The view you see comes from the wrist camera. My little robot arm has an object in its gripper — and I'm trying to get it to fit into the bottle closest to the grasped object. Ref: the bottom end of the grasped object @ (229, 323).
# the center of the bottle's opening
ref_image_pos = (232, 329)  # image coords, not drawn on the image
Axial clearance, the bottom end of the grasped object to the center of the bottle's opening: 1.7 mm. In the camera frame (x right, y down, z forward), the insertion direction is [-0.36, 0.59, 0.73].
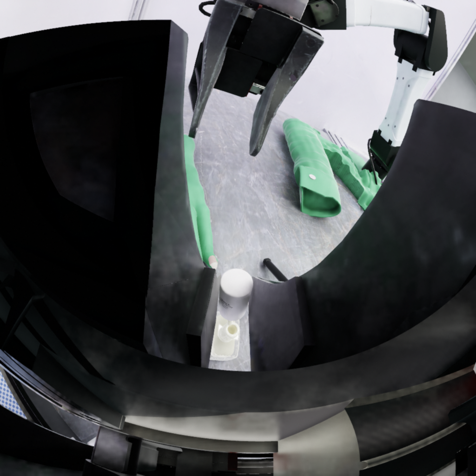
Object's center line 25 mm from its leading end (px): (232, 309)
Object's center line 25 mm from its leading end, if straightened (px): (243, 311)
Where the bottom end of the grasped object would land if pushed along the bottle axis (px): (228, 324)
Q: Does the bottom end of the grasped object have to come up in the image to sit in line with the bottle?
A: No
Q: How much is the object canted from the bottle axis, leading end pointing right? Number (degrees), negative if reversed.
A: +16
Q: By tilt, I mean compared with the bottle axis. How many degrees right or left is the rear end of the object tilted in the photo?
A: 16° left.
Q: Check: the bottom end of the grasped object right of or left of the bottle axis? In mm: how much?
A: 2.7 mm left
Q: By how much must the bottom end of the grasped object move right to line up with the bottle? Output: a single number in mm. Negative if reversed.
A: +2.7
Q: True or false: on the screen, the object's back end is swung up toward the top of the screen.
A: True
